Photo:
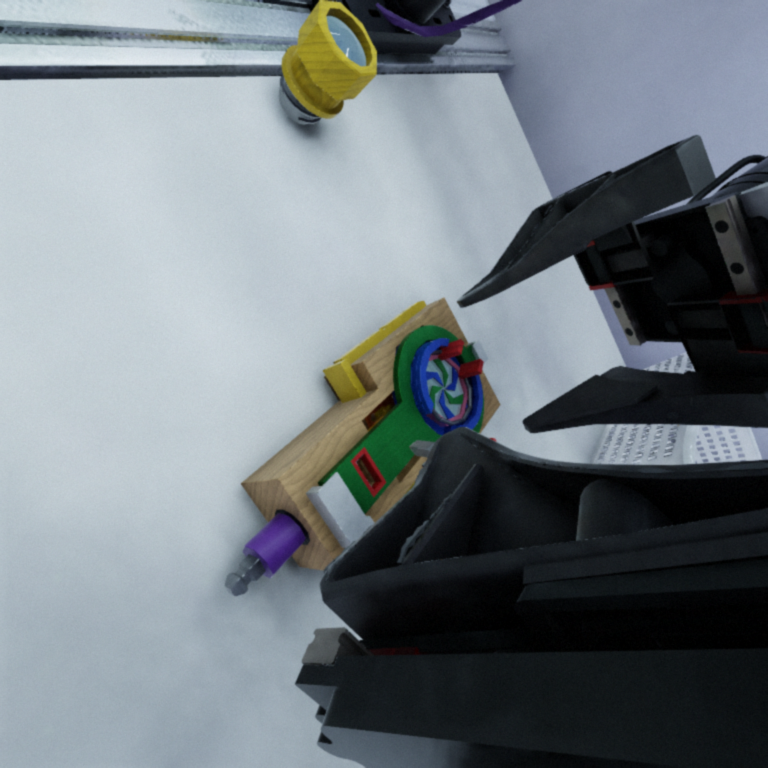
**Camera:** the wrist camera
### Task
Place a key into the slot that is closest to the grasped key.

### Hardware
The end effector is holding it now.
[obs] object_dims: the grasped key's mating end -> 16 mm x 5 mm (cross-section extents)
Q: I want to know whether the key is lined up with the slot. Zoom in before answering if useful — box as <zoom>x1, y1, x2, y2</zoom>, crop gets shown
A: <zoom>350, 390, 480, 520</zoom>
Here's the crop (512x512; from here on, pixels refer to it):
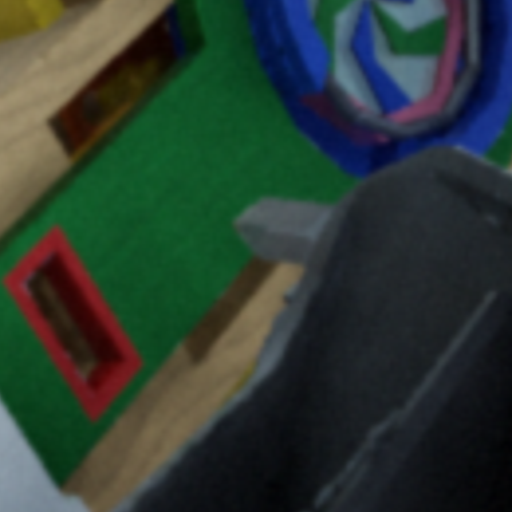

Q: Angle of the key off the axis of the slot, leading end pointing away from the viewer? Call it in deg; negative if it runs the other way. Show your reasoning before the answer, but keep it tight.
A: Leading end at (268, 262)
10 mm back along its center line: (319, 270)
If it were straight, that would be at (335, 253)
The difference has a component of 14.7 px toward the viewer
At about 5.99 px/mm, that's 14.7 / 5.99 = 2.5 mm
Its tail end leans asin(2.5 / 10) = 14° that way, so its leading end points away from the viewer
So: 14

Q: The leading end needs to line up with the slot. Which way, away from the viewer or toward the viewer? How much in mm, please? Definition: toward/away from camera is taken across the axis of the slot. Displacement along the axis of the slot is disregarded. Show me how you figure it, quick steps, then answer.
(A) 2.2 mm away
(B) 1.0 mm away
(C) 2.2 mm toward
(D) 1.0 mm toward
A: Leading end at (268, 262), slot at (74, 322)
Gap along the axis ≈ 37.2 mm
Pushed straight in, it lands at (58, 290)
Its miss has a component of 13.0 px toward the viewer
Scale that way ≈ 5.88 px/mm
Offset = 13.0 / 5.88 = 2.2 mm
So: A

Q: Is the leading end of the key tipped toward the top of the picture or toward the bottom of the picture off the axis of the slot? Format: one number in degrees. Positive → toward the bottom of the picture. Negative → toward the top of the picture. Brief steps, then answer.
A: Leading end at (268, 262)
10 mm back along its center line: (319, 270)
If it were straight, that would be at (335, 253)
The difference has a component of 15.5 px toward the bottom of the picture
At about 9.29 px/mm, that's 15.5 / 9.29 = 1.7 mm
Its tail end leans asin(1.7 / 10) = 10° that way, so its leading end points toward the top of the picture
So: -10

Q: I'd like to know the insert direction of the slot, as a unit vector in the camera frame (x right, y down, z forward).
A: [-0.68, 0.22, 0.71]

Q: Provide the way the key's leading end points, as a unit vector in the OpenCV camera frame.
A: [-0.49, 0.05, 0.87]

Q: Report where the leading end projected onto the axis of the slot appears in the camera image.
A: (286, 298)
